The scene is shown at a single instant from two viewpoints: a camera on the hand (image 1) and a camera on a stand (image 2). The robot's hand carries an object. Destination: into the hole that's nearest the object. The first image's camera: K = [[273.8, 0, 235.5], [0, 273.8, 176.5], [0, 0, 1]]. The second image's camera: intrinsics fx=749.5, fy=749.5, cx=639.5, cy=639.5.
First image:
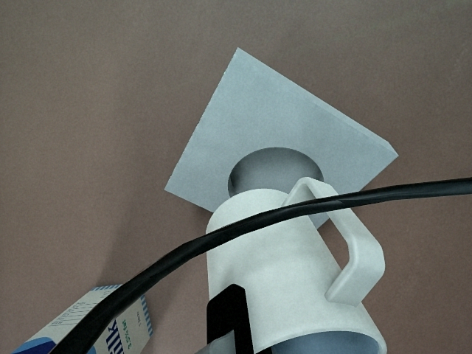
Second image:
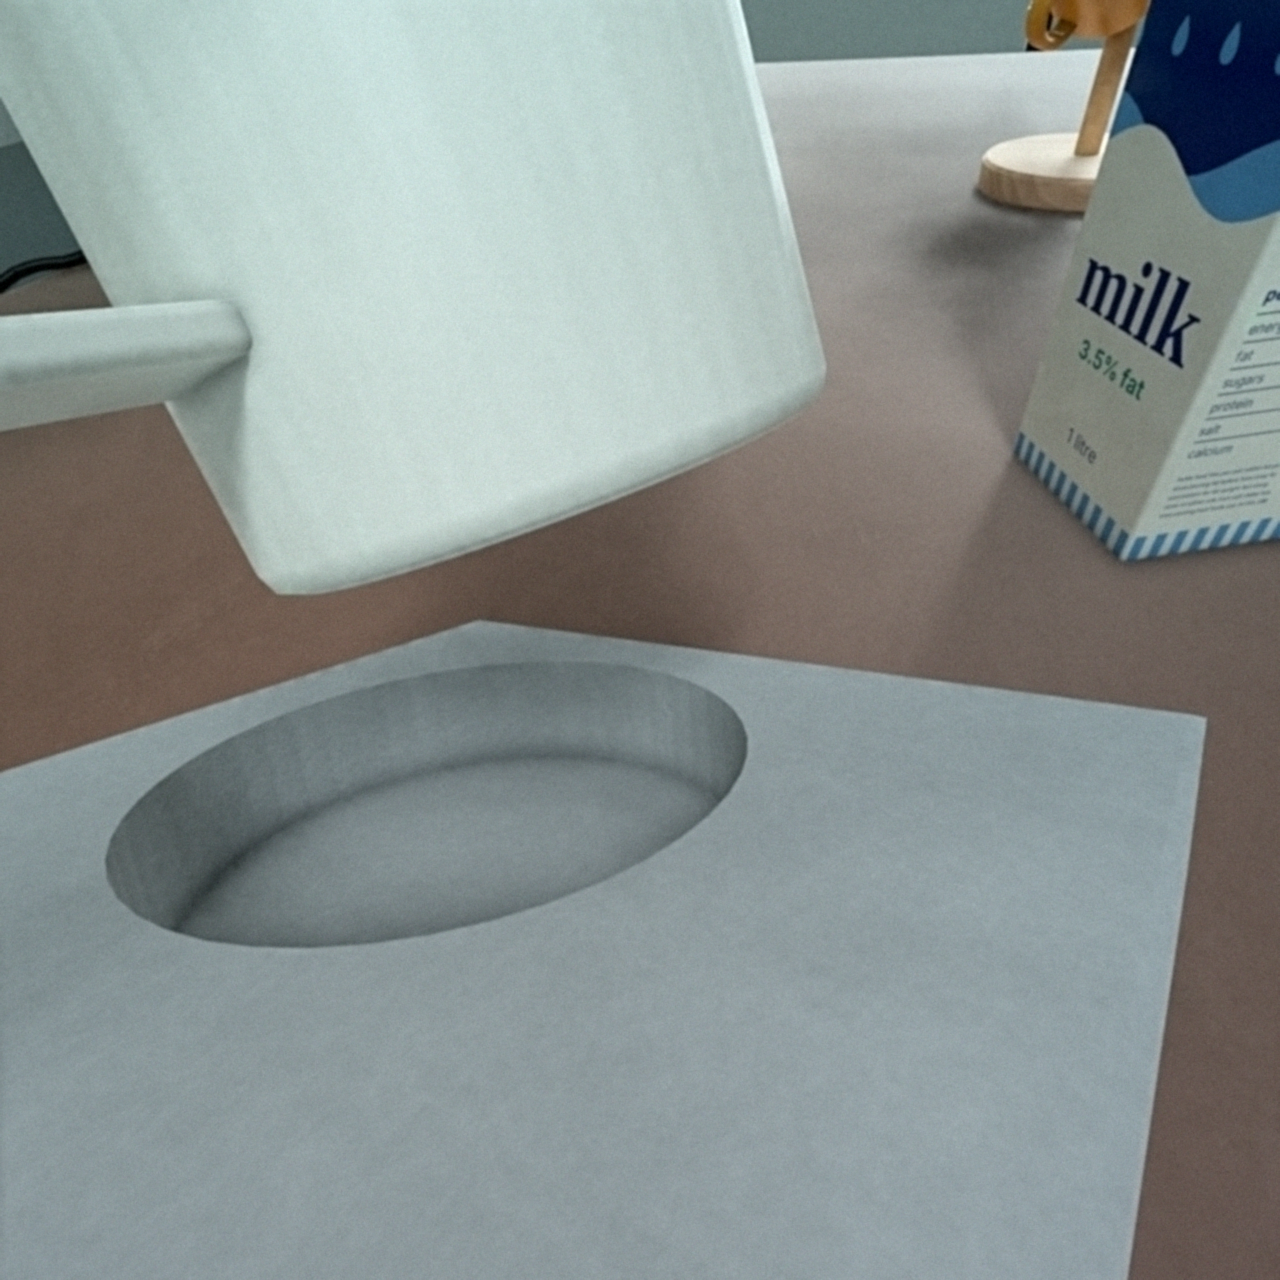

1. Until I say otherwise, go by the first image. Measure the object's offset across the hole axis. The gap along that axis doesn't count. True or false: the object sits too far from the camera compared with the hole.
True

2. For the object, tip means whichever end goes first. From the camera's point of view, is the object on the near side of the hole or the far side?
The far side.

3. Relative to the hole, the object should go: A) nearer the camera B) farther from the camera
A

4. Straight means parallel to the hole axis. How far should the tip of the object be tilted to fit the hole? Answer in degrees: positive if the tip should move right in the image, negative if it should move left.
+14°

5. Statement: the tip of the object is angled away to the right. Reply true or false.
false

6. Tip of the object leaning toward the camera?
No

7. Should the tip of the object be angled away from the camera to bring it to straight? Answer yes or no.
no

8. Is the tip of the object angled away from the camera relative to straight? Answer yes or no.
yes

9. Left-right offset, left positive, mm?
15.2 mm
